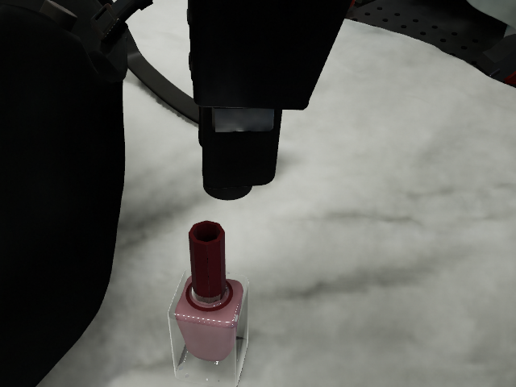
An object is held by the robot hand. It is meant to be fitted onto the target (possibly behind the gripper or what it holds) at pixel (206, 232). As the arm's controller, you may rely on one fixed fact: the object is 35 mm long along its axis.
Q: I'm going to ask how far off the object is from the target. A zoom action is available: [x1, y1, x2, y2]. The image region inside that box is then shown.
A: [160, 140, 310, 290]
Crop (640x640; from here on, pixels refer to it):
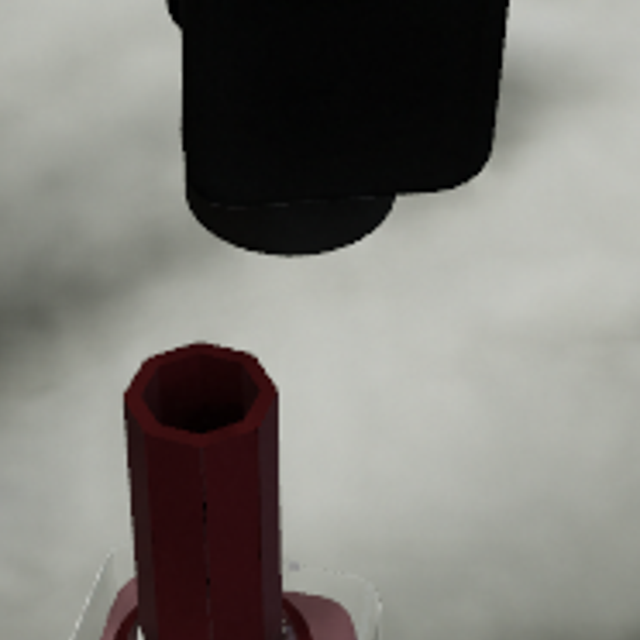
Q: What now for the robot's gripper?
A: Shift the object 7.8 mm left and 4.4 mm to the near side. Then guide it straight on.
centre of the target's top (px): (200, 392)
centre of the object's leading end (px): (290, 189)
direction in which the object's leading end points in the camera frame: [-0.04, 0.76, 0.65]
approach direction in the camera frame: [-0.02, 0.78, 0.63]
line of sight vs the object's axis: 50°
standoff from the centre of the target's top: 17.6 mm
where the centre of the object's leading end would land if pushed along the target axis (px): (292, 354)
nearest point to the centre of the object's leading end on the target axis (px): (192, 227)
